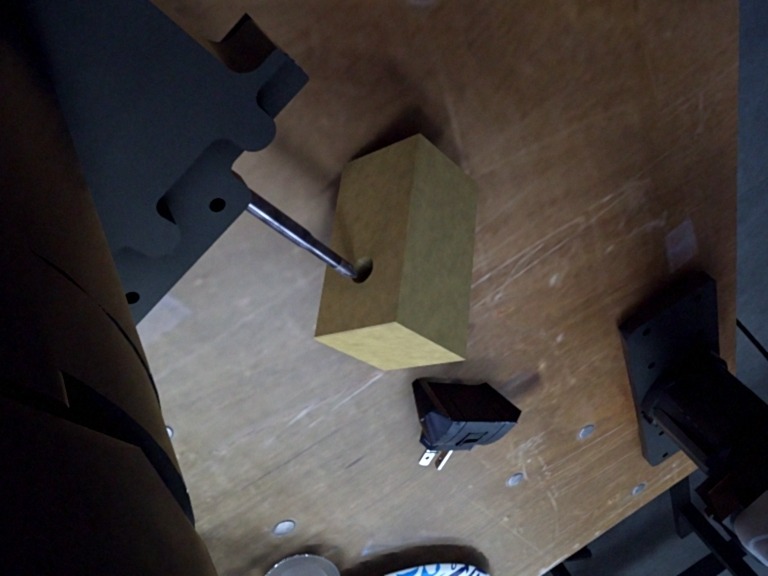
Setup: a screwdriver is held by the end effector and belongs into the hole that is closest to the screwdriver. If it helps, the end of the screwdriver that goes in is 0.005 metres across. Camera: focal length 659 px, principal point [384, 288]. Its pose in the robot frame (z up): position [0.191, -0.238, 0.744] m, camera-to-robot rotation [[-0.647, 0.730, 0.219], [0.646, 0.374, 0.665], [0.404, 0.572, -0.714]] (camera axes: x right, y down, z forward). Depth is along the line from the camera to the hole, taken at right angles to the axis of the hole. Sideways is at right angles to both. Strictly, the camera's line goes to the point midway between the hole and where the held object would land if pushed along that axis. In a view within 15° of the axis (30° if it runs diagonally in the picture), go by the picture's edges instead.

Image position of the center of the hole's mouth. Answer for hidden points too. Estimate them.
[362, 269]

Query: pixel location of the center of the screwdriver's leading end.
[356, 276]

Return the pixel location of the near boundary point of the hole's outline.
[370, 274]

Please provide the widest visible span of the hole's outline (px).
30 px

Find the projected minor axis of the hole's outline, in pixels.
19 px

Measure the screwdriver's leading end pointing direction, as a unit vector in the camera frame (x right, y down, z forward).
[0.60, 0.43, 0.68]

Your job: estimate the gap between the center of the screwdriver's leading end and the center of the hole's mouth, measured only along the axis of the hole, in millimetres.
0.8 mm

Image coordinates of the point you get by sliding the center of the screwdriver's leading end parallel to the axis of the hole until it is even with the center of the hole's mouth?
[357, 276]

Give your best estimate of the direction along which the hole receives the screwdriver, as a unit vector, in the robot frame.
[0.00, 1.00, 0.00]

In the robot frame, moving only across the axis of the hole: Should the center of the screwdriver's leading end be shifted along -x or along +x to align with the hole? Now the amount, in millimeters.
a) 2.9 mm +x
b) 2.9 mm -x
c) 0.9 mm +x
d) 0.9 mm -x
b

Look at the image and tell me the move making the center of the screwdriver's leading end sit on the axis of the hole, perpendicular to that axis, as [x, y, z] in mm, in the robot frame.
[-2.9, 0.0, -0.7]

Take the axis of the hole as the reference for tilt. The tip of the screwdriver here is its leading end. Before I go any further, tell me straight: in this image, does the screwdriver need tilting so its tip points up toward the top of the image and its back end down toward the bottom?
Yes

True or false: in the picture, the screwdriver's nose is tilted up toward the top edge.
False

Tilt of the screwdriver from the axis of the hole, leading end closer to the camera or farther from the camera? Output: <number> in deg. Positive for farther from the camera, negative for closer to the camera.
+1

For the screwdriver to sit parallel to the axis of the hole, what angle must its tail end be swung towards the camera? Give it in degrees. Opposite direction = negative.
-1

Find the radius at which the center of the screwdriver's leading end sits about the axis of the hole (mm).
3.0 mm
